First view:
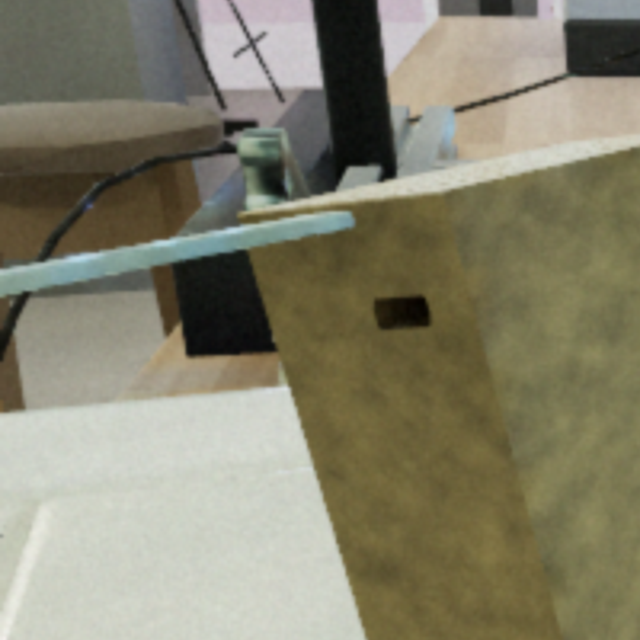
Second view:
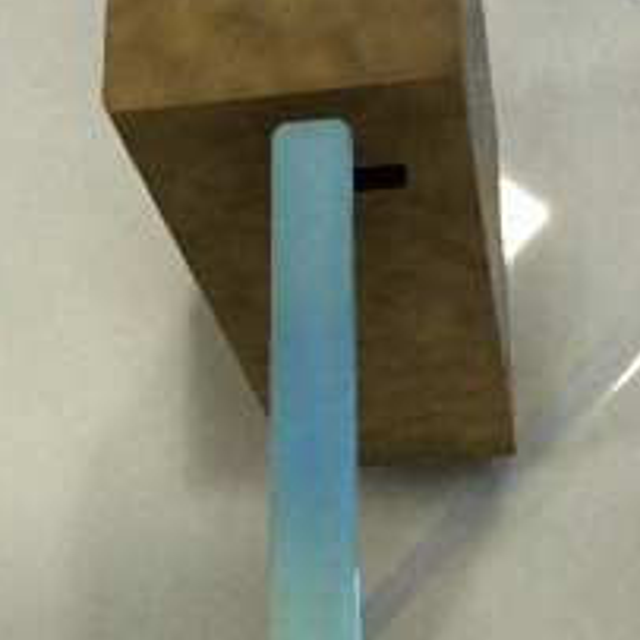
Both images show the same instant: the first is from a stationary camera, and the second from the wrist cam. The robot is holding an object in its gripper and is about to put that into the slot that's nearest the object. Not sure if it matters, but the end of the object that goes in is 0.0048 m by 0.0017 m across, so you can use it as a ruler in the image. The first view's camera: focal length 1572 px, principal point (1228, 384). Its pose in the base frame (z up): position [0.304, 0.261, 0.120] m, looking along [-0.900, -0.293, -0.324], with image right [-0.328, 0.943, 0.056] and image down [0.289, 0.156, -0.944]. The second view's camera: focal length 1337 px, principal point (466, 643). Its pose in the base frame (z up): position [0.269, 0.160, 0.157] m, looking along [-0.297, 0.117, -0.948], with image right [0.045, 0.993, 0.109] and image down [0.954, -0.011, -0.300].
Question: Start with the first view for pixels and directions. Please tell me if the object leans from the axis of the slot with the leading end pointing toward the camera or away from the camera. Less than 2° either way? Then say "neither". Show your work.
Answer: If it were straight, the object would be seen about 50° from end-on
It's seen about 50° from end-on
Its back end leans 50 - 50 = 0°
Final answer: neither
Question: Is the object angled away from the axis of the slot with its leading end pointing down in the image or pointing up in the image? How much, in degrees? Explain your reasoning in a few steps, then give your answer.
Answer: Leading end at (334, 220)
20 mm back along its center line: (71, 276)
If it were straight, that would be at (74, 280)
The difference has a component of 4.4 px up in the image
At about 16.15 px/mm, that's 4.4 / 16.15 = 0.3 mm
Its back end leans asin(0.3 / 20) = 1° that way, so its leading end points down in the image
Final answer: down, 1°
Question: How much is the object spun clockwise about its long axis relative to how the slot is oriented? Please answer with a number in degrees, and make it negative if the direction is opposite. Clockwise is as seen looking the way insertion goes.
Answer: 1
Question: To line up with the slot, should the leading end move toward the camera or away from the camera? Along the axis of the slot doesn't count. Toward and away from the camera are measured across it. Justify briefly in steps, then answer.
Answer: The first view: leading end at (334, 220), slot at (401, 313)
The second view: leading end at (312, 127), slot at (365, 179)
Let g be the gap along the axis, d the offset away from the first view's camera, and s the offset downward in the first view
s ≈ -8.1 mm
In the first view it looks 1.8 mm out along the axis: 0.76 g + 0.65 d + 0.03 s = 1.8
In the second view it looks -3.1 mm across the axis (right is positive): -0.96 d + 0.28 s = -3.1
Solving: g = 1.9 mm, d = 0.9 mm
Final answer: toward
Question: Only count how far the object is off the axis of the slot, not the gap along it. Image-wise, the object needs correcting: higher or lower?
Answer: Lower
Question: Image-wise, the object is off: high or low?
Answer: High
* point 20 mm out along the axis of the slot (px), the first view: (160, 387)
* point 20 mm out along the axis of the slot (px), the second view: (372, 455)
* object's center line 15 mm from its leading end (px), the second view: (312, 347)
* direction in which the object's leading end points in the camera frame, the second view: [-0.04, -0.95, 0.31]
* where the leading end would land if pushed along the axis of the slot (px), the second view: (311, 101)
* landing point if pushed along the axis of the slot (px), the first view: (355, 215)
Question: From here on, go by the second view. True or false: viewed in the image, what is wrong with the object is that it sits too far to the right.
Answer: False
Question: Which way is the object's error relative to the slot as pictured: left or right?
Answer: Left
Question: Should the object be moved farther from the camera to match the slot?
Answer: Yes
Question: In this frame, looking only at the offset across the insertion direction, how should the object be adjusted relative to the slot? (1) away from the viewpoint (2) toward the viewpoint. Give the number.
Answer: 1
